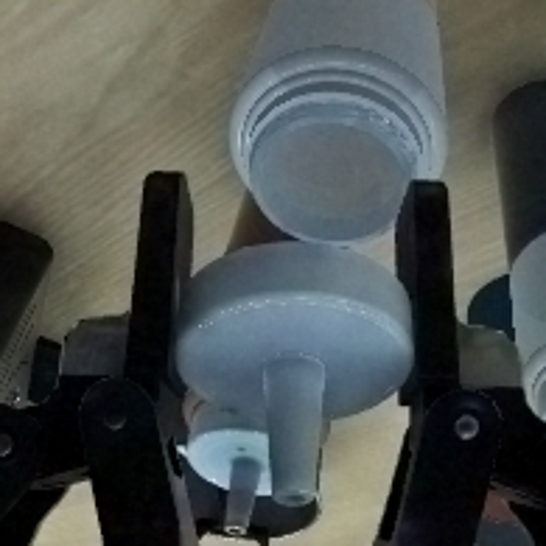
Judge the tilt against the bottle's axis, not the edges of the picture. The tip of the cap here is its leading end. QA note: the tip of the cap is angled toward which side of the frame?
Left
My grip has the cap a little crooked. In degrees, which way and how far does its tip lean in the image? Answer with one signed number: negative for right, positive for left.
7°
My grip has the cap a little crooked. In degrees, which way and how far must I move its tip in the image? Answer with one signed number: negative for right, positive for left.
-7°
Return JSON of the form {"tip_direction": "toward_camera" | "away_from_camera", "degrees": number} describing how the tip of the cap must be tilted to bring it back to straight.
{"tip_direction": "away_from_camera", "degrees": 6}
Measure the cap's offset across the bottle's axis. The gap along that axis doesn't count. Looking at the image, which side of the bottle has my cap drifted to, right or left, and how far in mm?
Left, 3.0 mm
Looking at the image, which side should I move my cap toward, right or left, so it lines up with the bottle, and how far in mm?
Right, 3.0 mm
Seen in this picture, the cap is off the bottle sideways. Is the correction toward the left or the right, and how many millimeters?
Toward the right, 3.0 mm
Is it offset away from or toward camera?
Away
